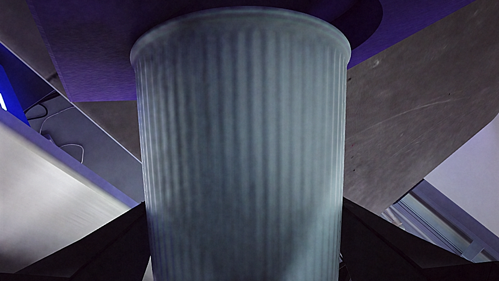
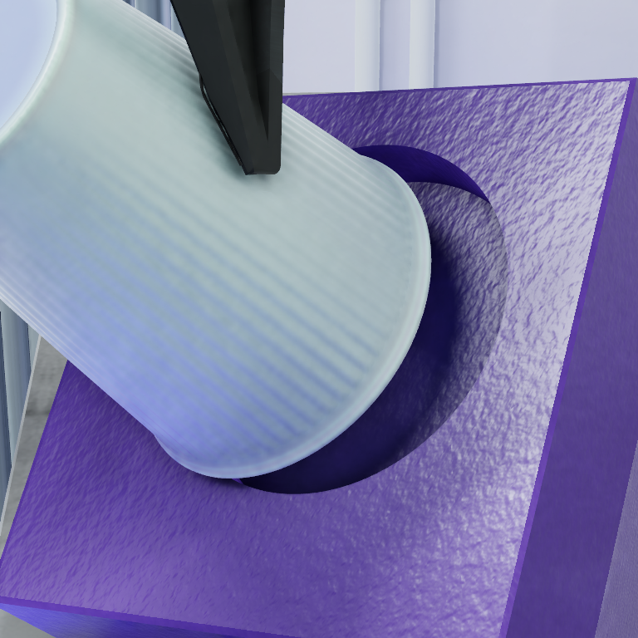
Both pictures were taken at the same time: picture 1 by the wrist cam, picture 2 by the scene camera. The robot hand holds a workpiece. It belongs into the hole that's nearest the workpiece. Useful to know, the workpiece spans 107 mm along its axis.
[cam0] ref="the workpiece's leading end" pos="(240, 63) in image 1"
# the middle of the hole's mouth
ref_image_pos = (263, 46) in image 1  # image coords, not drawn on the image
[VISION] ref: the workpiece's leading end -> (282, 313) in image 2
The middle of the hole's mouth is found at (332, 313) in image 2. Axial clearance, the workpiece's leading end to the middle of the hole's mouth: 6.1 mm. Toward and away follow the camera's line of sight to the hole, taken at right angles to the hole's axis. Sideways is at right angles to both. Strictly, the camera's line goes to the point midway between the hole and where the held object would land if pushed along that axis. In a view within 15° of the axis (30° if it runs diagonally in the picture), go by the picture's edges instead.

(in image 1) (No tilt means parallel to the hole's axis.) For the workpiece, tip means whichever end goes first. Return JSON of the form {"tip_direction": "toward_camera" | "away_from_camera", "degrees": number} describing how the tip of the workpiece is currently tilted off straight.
{"tip_direction": "away_from_camera", "degrees": 3.7}

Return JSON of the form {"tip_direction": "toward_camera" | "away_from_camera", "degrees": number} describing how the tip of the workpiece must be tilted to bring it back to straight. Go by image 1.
{"tip_direction": "toward_camera", "degrees": 3.7}

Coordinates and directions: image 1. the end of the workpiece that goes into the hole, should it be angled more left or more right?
left

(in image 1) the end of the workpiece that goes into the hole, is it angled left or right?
right

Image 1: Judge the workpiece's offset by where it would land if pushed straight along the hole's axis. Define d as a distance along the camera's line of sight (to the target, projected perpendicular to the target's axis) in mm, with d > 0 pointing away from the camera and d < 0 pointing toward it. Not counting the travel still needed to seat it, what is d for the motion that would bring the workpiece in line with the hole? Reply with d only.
1.0

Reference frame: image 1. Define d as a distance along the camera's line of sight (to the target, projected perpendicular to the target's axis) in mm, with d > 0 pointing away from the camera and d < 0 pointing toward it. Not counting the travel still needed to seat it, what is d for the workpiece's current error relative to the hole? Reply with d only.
-1.0

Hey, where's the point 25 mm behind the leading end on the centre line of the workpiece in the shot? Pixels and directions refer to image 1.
(241, 125)

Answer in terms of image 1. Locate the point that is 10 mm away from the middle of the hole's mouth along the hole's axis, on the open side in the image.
(266, 70)

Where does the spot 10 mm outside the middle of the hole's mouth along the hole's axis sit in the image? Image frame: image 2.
(311, 293)

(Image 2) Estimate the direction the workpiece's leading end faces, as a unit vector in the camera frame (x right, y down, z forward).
[0.58, 0.45, 0.68]

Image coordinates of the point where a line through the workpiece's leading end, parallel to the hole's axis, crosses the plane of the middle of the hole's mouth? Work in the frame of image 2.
(295, 325)

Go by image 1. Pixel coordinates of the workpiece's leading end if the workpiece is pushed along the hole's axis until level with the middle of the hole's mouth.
(238, 48)

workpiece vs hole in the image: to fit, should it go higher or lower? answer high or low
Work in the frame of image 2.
high

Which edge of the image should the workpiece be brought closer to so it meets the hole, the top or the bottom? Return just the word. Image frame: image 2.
top

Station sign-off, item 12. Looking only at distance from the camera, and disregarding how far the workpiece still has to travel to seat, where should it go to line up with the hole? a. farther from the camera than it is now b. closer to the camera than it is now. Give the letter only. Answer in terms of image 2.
b
